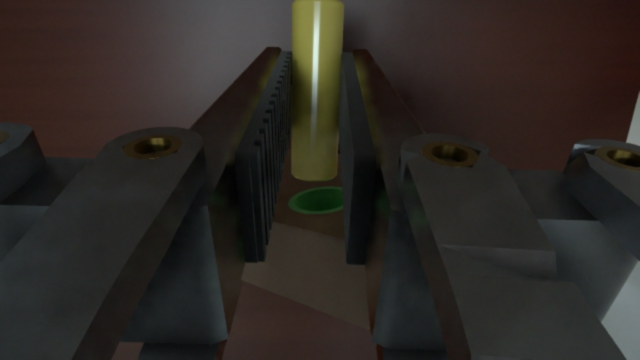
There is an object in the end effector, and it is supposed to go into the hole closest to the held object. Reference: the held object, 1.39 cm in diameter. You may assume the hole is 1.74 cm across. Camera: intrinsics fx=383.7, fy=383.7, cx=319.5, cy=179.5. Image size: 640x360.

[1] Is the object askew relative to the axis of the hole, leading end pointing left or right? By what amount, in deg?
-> 8° left

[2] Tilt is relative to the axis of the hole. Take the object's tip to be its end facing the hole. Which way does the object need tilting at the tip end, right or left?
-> Right

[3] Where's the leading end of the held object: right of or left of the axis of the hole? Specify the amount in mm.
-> 2 mm left

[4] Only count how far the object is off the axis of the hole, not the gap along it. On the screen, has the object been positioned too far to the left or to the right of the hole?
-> It has been positioned too far to the left.

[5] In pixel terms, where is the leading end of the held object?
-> (314, 179)

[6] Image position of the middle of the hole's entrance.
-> (322, 199)

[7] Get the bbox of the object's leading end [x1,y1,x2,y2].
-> [293, 173, 335, 185]

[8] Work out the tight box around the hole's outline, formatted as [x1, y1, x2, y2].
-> [294, 188, 350, 211]

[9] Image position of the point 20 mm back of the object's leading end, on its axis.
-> (315, 113)

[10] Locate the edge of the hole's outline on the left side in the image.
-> (294, 202)

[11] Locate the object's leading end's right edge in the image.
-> (335, 179)

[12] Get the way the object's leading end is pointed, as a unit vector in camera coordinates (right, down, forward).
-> [-0.03, 0.95, 0.31]

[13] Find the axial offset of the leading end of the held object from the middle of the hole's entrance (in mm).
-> 7

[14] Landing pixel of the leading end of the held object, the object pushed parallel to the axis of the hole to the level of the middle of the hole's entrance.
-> (316, 199)
